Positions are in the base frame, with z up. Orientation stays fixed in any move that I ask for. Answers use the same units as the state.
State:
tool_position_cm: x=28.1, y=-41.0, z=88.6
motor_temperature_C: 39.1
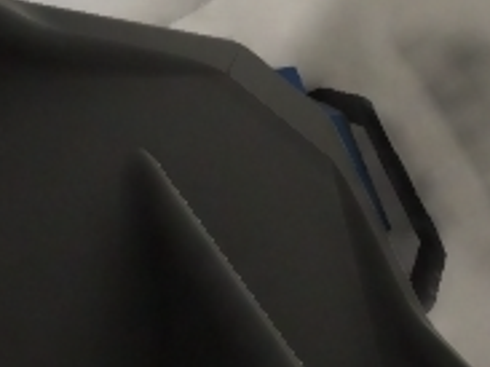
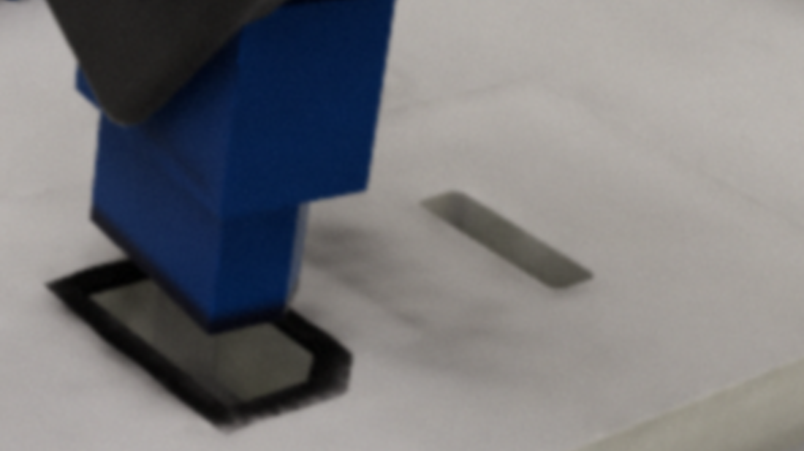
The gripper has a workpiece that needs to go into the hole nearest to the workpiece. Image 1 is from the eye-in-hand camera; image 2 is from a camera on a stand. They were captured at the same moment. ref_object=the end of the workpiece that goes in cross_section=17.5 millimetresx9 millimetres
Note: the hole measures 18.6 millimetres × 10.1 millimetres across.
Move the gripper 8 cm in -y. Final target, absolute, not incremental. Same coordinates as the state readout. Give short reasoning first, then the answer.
Now at x=28.1, y=-41.0, z=88.6
Move by x=0.0, y=-8.0, z=0.0
x: 28.1 + 0.0 = 28.1
y: -41.0 - 8.0 = -49.0
z: 88.6 + 0.0 = 88.6
So: x=28.1, y=-49.0, z=88.6
